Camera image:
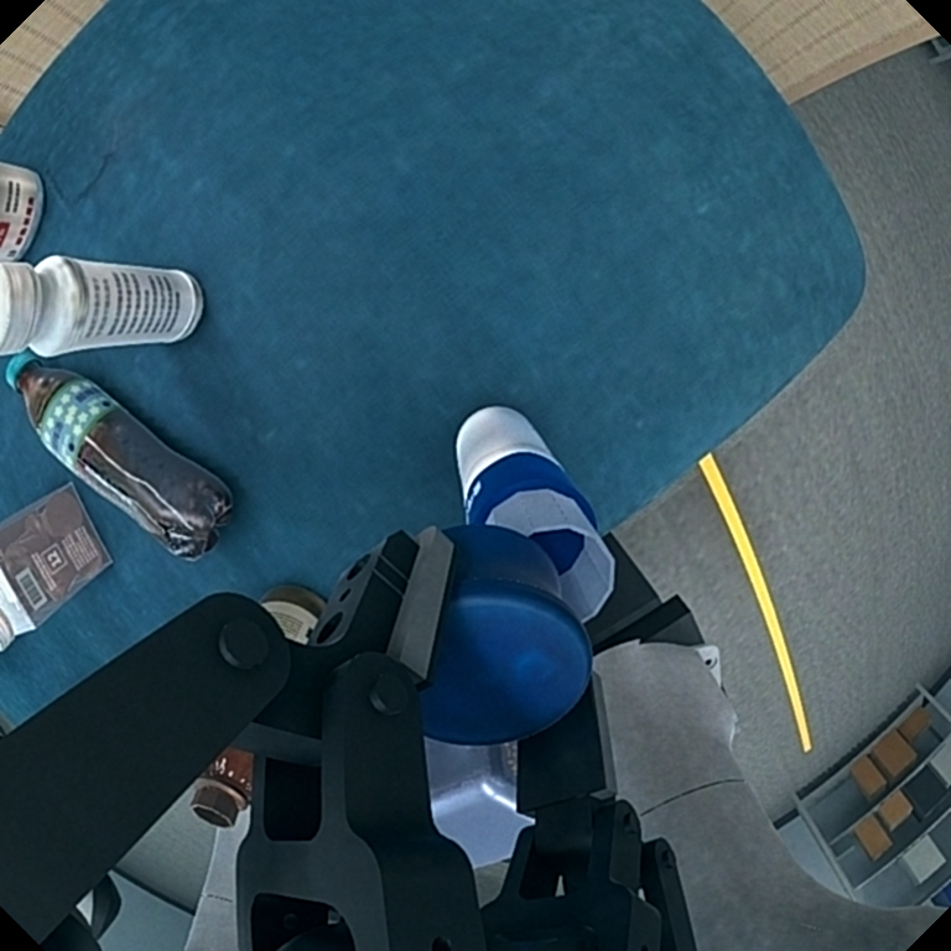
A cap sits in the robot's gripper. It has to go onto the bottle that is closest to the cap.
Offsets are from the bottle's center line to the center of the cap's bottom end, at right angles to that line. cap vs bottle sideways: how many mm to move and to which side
22.1 mm, right
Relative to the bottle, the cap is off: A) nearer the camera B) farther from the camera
A
